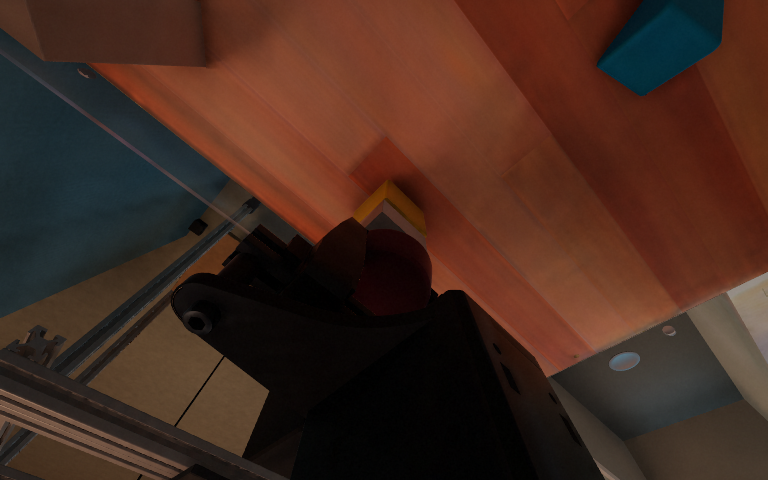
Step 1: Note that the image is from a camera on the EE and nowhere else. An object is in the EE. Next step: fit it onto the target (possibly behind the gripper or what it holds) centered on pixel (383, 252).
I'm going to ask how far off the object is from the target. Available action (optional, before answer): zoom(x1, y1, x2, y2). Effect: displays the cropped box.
zoom(280, 180, 470, 370)
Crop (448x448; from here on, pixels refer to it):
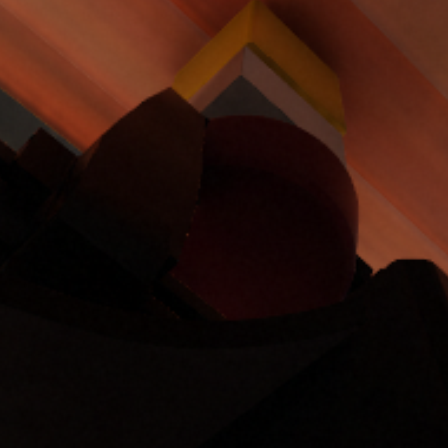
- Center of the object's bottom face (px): [248, 208]
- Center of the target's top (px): [243, 170]
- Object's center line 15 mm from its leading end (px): [240, 259]
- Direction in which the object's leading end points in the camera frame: [0.10, -0.49, 0.87]
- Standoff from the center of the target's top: 8.3 mm
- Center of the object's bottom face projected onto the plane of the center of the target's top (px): [250, 184]

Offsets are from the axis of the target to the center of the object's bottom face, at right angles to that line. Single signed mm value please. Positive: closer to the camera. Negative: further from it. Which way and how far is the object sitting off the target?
-3.2

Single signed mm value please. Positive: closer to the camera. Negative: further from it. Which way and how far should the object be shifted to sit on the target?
3.2

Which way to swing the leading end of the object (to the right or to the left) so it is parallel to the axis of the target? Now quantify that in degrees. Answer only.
Left, 3°

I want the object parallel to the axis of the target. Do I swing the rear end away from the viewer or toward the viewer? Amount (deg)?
Toward, 1°

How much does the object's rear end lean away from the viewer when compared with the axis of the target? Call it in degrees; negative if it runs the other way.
1
